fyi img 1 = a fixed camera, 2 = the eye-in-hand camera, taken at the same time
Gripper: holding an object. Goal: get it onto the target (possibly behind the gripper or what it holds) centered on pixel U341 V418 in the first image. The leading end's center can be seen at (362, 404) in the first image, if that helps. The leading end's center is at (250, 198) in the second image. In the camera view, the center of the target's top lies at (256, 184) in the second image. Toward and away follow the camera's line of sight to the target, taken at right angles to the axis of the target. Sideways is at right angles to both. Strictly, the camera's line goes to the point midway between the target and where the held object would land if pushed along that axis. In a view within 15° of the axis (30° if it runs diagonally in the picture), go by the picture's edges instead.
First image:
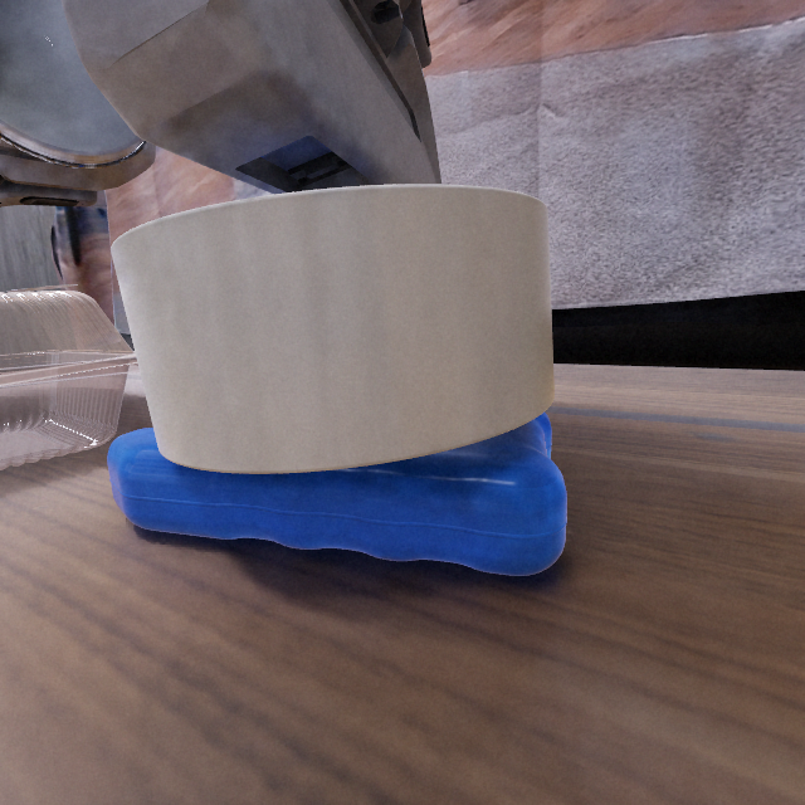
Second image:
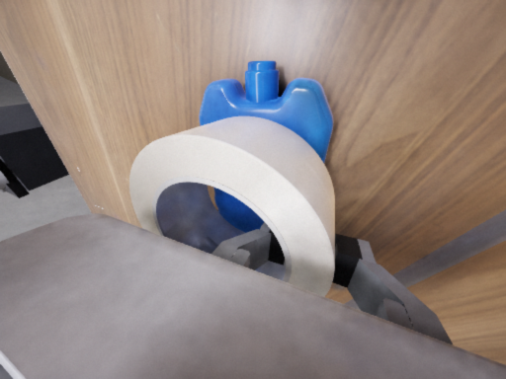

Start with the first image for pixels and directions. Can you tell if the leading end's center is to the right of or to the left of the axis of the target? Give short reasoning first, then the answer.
Leading end at (362, 404), target at (341, 418)
Gap along the axis ≈ 5.6 mm
Pushed straight on, it lands at (363, 421)
Its miss has a component of 22.3 px right
Scale that way ≈ 3.06 px/mm
Offset = 22.3 / 3.06 = 7.3 mm
Answer: Right
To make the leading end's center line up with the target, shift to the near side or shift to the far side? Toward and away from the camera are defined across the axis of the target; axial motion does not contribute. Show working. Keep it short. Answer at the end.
The first image: leading end at (362, 404), target at (341, 418)
The second image: leading end at (250, 198), target at (256, 184)
Let g be the gap along the axis, d the offset away from the first image's camera, and s the offset to the right in the first image
s ≈ 7.3 mm
In the first image it looks 4.0 mm out along the axis: 0.97 g + 0.22 d - 0.01 s = 4.0
In the second image it looks 10.8 mm out along the axis: 0.62 g - 0.6 d + 0.5 s = 10.8
Solving: g = 5.6 mm, d = -6.1 mm
Answer: Far side
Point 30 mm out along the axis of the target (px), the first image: (335, 327)
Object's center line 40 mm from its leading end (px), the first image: (345, 275)
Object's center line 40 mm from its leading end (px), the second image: (222, 234)
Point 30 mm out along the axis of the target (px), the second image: (239, 210)
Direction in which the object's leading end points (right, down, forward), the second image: [0.38, -0.48, 0.79]
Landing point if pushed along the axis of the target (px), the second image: (252, 193)
